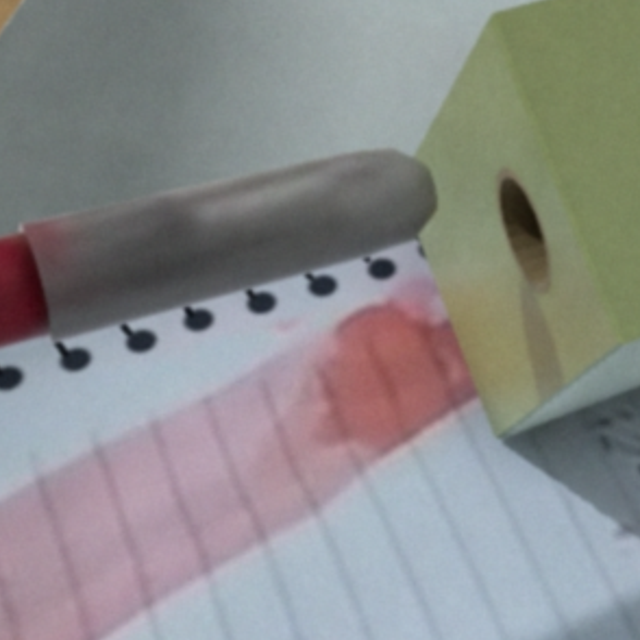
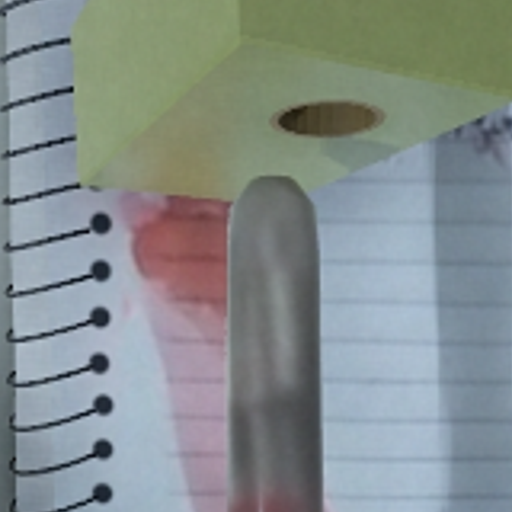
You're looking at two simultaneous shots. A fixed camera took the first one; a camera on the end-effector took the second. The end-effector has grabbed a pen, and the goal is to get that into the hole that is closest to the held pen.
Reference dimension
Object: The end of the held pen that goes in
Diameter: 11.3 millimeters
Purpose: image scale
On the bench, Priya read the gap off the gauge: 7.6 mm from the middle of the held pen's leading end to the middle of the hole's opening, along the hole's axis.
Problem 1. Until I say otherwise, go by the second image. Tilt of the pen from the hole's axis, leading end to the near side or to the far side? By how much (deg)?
5° to the far side
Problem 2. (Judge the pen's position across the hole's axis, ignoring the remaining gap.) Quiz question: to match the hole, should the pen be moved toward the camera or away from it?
Away from it
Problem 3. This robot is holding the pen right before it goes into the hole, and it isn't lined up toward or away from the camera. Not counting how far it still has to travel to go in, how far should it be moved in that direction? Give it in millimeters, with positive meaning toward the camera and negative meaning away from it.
-4 mm
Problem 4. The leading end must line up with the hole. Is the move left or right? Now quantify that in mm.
7 mm right
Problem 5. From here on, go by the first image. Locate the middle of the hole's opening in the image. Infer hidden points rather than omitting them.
(523,231)
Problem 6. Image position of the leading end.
(431,186)
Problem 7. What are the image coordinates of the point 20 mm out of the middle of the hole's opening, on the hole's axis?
(345,290)
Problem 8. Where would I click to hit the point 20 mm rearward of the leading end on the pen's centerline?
(247,231)
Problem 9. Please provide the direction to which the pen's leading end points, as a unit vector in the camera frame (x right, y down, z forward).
[0.86, -0.22, 0.46]
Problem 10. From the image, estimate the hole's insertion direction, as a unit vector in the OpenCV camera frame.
[0.87, -0.29, 0.41]
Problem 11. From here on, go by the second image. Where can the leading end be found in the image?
(272,178)
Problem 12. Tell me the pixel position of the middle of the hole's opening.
(327,120)
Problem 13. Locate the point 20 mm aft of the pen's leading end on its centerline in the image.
(274,347)
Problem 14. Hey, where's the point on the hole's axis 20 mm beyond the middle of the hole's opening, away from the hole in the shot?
(328,287)
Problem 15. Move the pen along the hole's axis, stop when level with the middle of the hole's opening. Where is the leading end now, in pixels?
(271,111)
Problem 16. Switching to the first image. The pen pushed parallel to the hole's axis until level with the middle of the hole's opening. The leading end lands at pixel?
(497,165)
